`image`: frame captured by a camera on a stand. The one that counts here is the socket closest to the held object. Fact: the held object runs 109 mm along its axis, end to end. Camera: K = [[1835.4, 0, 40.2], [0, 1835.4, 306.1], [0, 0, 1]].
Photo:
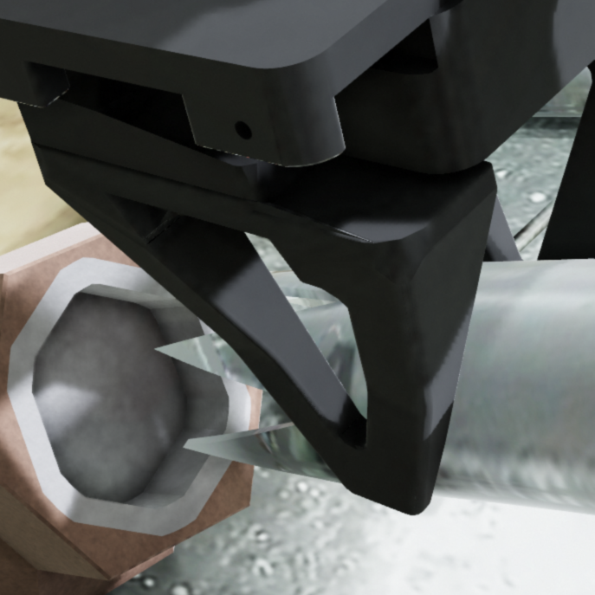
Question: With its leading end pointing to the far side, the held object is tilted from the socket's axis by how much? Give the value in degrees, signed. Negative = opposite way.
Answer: -2.8
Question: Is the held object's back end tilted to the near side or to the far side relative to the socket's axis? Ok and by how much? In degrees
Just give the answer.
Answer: 2.8° to the far side
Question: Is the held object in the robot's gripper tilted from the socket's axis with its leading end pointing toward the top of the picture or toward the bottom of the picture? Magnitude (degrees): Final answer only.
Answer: 2.4° up
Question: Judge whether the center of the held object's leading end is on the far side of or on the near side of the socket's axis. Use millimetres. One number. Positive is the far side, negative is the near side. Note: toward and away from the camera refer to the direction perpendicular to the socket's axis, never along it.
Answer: 18.4
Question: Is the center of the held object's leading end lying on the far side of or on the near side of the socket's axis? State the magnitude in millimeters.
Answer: 18.4 mm to the far side
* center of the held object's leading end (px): [234, 368]
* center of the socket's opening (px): [133, 393]
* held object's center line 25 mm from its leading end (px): [325, 371]
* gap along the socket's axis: 6.3 mm
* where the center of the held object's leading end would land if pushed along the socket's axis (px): [214, 368]
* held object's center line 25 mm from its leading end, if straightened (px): [320, 365]
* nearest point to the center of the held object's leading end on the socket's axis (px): [152, 393]
